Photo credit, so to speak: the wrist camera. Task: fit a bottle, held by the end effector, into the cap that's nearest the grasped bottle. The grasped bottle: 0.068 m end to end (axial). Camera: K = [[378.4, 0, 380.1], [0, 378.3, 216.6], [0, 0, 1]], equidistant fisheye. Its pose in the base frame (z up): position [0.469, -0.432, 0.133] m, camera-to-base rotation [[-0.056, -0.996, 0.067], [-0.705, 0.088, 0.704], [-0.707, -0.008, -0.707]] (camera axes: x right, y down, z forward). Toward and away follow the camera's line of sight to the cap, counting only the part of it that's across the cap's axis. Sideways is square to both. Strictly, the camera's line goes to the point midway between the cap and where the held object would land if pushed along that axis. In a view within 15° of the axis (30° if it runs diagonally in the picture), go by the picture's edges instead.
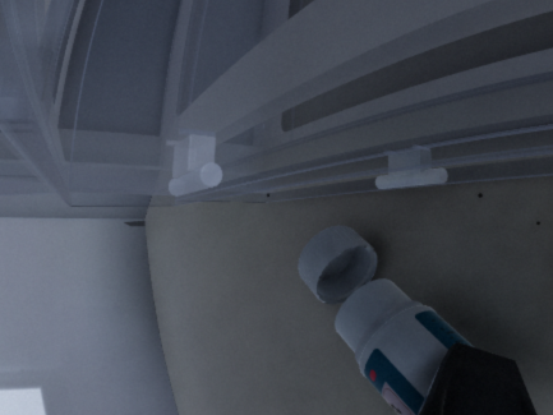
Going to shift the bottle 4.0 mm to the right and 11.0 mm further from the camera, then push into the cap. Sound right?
Yes. It's already straight, so go ahead.
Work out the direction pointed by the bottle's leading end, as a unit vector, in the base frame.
[0.57, 0.82, -0.01]
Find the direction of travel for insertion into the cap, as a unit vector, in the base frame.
[0.57, 0.82, 0.00]
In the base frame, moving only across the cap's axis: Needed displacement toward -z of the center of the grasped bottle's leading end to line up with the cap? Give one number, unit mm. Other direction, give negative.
11.1
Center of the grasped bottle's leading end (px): (366, 308)
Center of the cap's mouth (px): (348, 276)
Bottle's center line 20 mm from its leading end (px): (397, 341)
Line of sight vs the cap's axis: 54.5°
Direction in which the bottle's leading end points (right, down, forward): [-0.61, -0.49, 0.62]
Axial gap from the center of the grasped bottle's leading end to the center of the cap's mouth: 26.1 mm
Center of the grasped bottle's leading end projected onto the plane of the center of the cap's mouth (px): (332, 271)
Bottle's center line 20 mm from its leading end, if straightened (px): (397, 341)
